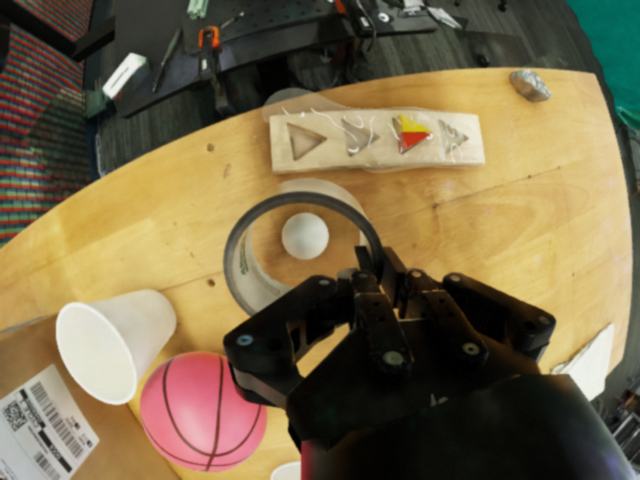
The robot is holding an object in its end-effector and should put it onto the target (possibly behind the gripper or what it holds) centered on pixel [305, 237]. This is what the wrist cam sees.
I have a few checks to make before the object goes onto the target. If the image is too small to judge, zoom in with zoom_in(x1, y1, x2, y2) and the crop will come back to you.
zoom_in(190, 160, 370, 340)
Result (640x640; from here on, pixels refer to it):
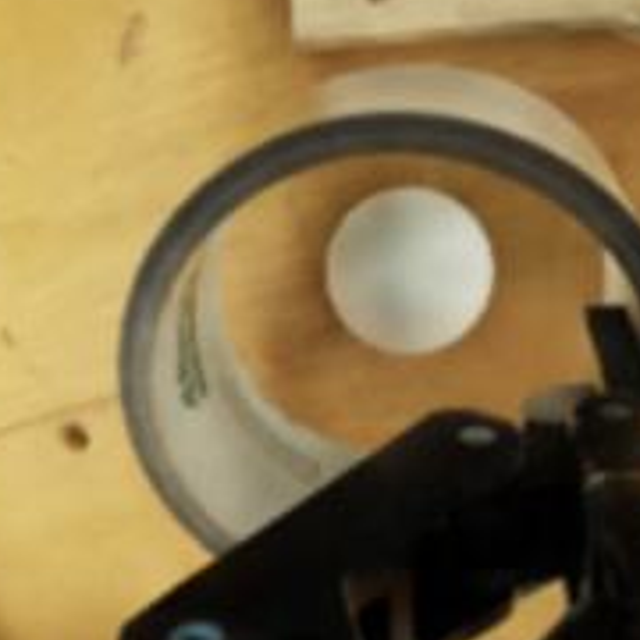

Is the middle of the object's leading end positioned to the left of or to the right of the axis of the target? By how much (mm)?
Left, 0.2 mm

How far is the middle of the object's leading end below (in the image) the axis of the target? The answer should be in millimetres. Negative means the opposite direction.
0.3

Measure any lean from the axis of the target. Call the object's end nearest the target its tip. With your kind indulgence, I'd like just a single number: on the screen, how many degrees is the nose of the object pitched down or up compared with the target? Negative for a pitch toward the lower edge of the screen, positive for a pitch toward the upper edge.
+16°

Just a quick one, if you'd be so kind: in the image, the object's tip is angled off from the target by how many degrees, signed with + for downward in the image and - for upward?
-16°

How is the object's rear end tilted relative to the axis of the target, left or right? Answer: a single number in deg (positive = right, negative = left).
-3

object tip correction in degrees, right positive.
-3
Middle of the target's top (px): [409, 276]
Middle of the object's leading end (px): [408, 285]
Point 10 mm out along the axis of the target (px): [409, 280]
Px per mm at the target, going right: 4.5
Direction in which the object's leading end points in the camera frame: [0.00, -0.35, 0.94]

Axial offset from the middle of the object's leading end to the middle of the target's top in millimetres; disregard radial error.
Hard to tell from nearly end-on: probably 12 to 35 mm. A side view would settle it.
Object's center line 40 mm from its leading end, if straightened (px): [406, 305]
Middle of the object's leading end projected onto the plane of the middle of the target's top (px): [408, 277]
